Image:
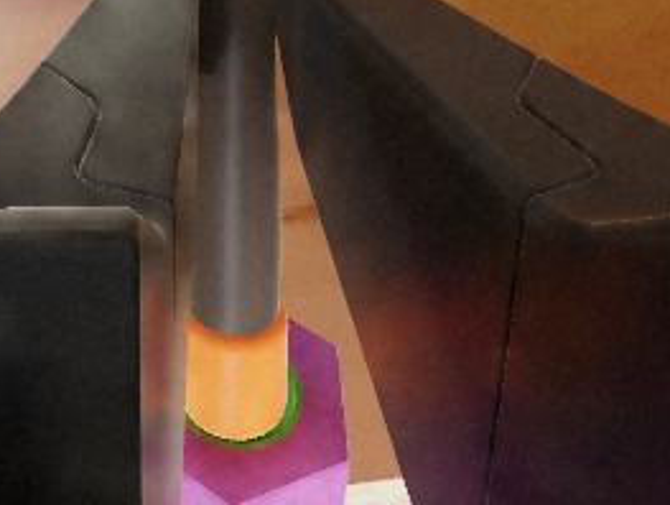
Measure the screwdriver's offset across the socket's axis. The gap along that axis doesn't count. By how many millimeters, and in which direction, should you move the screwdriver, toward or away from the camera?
4.1 mm away from the camera
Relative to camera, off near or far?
Near
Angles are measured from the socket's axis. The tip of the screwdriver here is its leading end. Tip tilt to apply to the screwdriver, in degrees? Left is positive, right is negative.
+5°
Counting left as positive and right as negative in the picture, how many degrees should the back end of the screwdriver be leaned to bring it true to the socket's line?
-5°
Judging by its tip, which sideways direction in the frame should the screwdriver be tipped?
Left
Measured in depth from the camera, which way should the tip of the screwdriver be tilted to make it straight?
Away from the camera
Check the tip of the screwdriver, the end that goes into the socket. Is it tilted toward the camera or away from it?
Toward the camera
